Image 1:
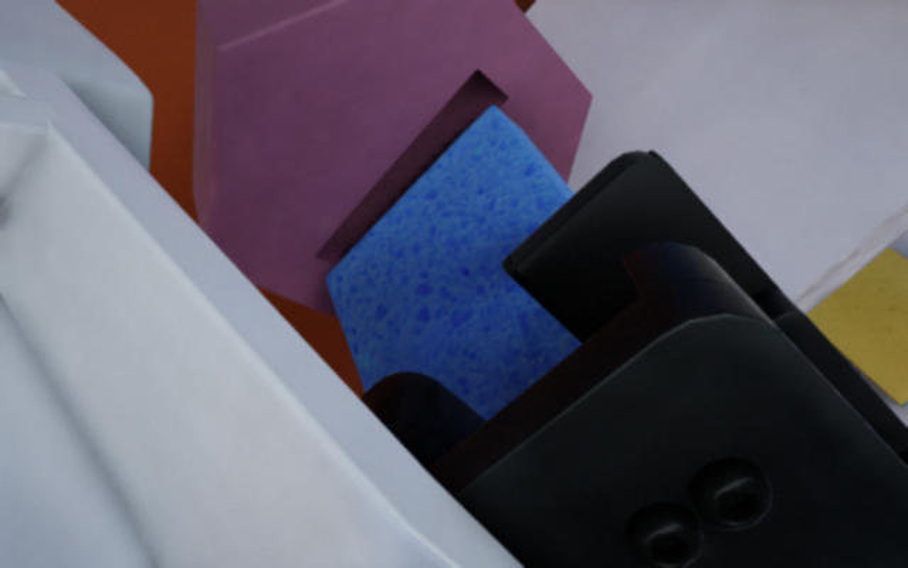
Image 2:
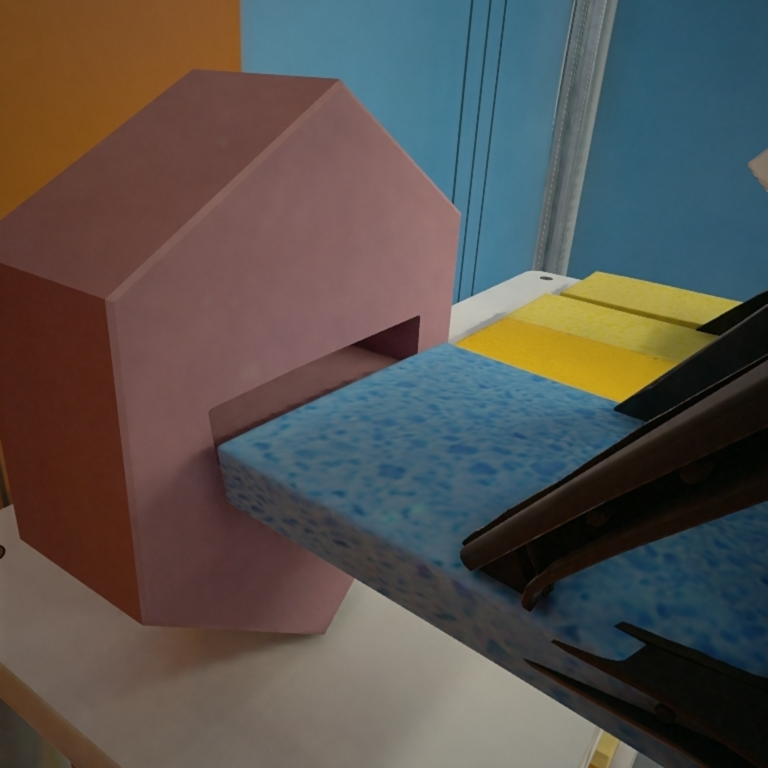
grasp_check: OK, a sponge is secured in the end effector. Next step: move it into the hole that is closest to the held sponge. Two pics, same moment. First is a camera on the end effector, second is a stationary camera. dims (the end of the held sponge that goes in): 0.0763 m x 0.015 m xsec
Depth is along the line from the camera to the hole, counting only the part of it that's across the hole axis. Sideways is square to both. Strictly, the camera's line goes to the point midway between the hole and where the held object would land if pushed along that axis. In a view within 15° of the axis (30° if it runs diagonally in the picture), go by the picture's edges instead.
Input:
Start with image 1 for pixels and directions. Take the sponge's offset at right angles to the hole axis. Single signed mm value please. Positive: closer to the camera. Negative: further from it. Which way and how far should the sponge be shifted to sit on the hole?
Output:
5
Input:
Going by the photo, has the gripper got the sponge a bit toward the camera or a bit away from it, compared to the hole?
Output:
A bit away from the camera, 5 mm.
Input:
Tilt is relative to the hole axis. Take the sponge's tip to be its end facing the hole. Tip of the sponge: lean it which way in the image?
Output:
Left
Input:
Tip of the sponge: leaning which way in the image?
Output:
Right
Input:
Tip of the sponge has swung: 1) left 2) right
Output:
2
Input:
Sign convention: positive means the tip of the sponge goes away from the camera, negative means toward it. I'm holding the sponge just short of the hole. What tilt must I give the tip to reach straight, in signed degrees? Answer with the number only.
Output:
2
